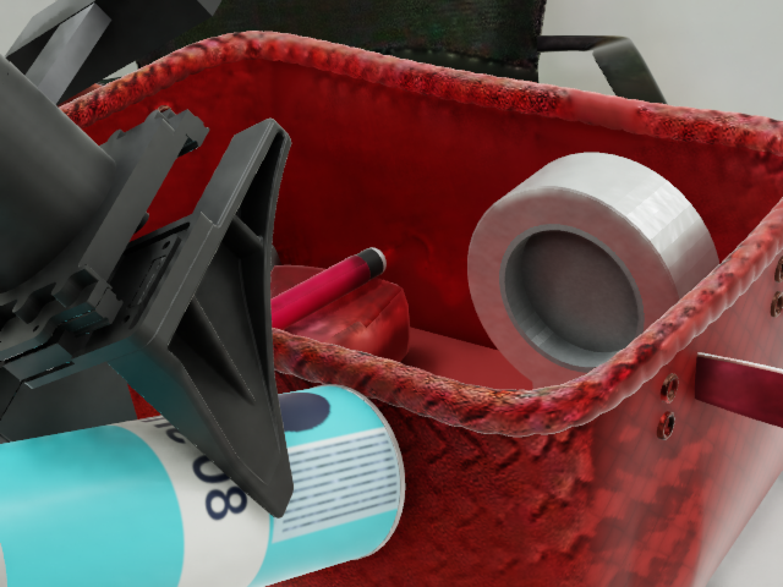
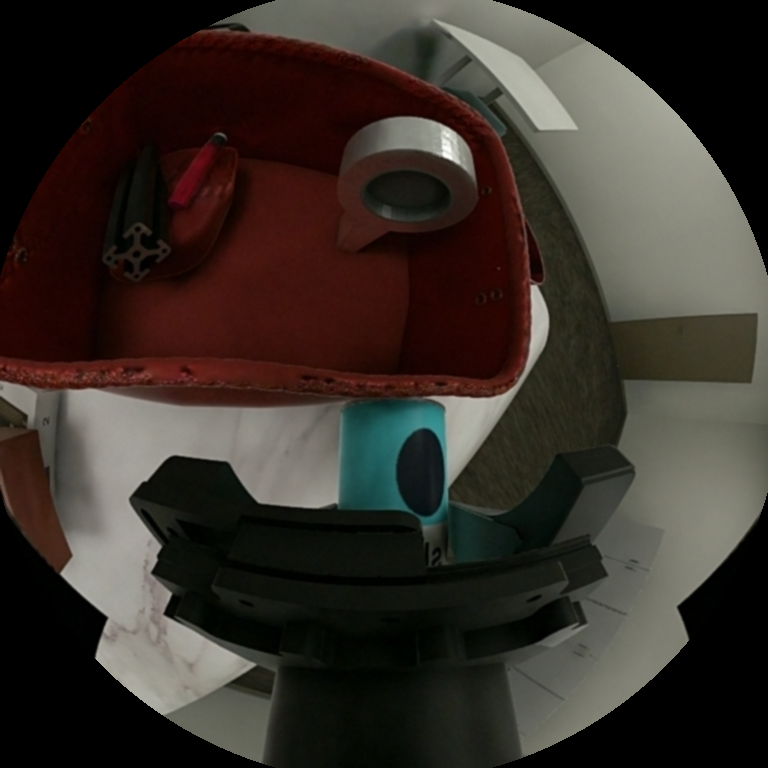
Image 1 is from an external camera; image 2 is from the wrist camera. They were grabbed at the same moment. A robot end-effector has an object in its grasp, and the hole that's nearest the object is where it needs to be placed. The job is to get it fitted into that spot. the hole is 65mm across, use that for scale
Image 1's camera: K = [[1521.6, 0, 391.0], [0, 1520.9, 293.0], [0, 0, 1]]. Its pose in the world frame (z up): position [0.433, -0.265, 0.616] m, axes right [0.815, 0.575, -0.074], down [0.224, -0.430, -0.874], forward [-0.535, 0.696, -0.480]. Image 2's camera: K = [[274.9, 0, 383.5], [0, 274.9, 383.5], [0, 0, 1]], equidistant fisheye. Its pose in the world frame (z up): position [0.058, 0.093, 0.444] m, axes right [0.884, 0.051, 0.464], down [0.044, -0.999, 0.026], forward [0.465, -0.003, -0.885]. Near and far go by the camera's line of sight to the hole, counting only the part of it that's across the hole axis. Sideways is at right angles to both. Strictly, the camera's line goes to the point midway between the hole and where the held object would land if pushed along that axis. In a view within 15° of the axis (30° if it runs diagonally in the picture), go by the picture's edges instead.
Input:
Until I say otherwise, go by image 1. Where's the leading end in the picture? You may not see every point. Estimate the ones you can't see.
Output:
(339, 471)
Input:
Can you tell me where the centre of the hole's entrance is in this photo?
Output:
(569, 299)
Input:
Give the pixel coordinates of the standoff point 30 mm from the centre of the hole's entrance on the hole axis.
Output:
(533, 331)
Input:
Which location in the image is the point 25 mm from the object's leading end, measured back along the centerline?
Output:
(289, 483)
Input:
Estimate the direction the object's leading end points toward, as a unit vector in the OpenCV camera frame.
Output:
[0.67, -0.08, 0.74]
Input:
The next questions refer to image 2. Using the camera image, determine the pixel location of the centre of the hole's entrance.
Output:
(407, 198)
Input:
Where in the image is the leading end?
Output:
(393, 411)
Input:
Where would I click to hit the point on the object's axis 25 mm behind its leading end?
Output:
(393, 452)
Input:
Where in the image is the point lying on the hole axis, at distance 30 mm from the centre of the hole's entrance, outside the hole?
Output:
(406, 230)
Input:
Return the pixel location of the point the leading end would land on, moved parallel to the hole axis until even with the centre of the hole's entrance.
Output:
(402, 192)
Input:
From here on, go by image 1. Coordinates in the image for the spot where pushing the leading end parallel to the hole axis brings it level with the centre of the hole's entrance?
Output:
(555, 286)
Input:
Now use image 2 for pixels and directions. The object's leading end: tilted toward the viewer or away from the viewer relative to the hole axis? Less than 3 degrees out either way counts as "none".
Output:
away
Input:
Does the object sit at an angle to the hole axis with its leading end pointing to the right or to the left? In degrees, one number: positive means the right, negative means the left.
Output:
-3.3
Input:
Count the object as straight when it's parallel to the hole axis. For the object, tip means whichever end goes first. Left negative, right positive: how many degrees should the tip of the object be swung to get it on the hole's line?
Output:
3.3°
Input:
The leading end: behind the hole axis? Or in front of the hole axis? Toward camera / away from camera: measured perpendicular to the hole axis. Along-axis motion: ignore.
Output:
in front
